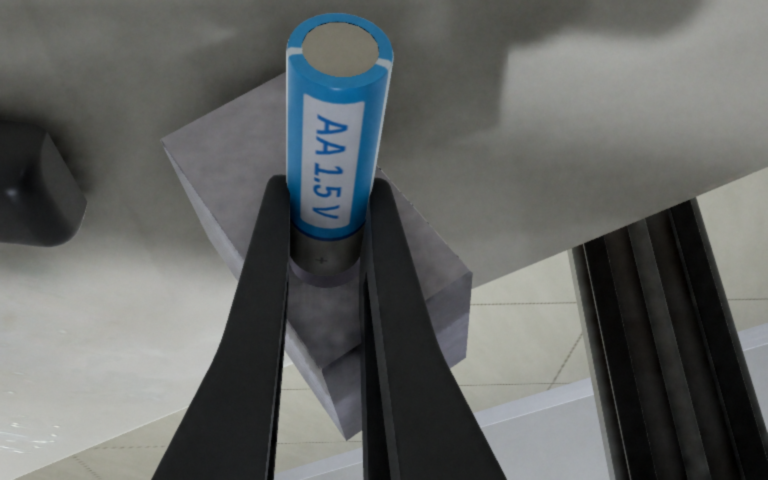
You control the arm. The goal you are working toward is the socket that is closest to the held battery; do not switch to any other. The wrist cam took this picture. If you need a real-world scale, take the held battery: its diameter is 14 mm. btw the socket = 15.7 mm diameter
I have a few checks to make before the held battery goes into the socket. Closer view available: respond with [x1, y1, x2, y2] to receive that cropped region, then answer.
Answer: [80, 0, 460, 380]
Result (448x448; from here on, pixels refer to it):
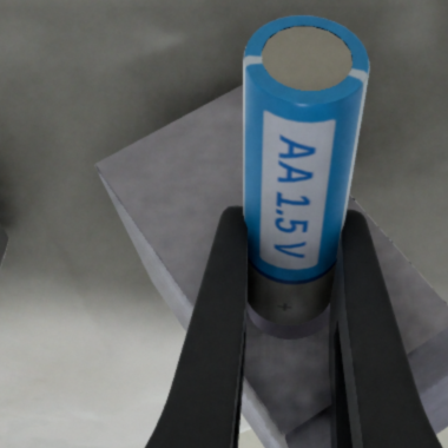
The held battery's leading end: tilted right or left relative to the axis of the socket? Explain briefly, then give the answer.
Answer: Leading end at [288, 292]
50 mm back along its center line: [307, 57]
If it were straight, that would be at [230, 60]
The difference has a component of 75.5 px right
At about 9.05 px/mm, that's 75.5 / 9.05 = 8.3 mm
Its tail end leans asin(8.3 / 50) = 10° that way, so its leading end points left
Answer: left
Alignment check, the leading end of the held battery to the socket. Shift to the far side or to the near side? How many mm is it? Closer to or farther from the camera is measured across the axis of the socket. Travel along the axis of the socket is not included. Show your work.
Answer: Leading end at [288, 292], socket at [293, 296]
Gap along the axis ≈ 4.9 mm
Pushed straight in, it lands at [292, 307]
Its miss has a component of 9.9 px to the near side
Scale that way ≈ 5.25 px/mm
Offset = 9.9 / 5.25 = 1.9 mm
Answer: far side, 1.9 mm
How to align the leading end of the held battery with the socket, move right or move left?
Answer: right
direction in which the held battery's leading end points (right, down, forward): [-0.11, 0.53, 0.84]
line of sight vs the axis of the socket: 31°
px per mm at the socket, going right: 6.1
